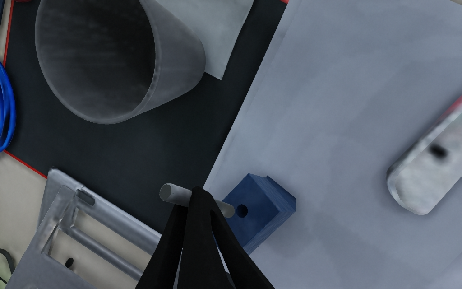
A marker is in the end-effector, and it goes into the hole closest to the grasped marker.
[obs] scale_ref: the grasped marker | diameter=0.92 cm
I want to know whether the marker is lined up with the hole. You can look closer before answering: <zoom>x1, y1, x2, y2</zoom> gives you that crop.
<zoom>170, 170, 270, 270</zoom>
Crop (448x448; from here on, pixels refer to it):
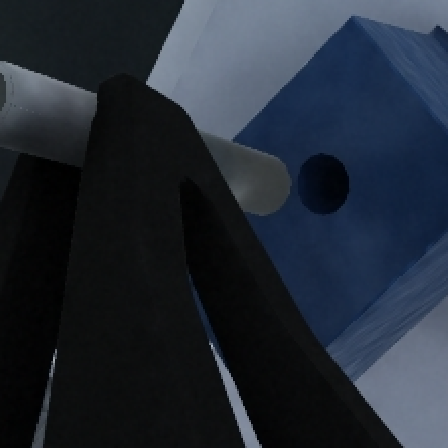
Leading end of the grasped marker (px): x=266, y=185
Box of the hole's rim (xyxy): [297, 154, 348, 214]
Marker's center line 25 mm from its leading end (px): x=179, y=159
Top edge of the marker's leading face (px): x=268, y=155
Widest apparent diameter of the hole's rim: 60 px
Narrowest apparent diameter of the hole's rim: 51 px
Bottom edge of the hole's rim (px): x=323, y=215
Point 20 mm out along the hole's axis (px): x=261, y=184
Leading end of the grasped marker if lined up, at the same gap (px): x=258, y=184
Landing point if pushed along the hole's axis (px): x=330, y=185
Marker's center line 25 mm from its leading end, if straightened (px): x=172, y=185
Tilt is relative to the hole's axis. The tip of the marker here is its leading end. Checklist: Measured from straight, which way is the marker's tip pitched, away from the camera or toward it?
The tip is pitched 2° away from the camera.
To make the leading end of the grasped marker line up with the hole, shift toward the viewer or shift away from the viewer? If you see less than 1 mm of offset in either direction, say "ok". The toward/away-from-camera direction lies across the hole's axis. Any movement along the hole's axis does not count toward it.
Away
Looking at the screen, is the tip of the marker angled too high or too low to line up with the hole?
Too low
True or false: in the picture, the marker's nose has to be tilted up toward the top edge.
True
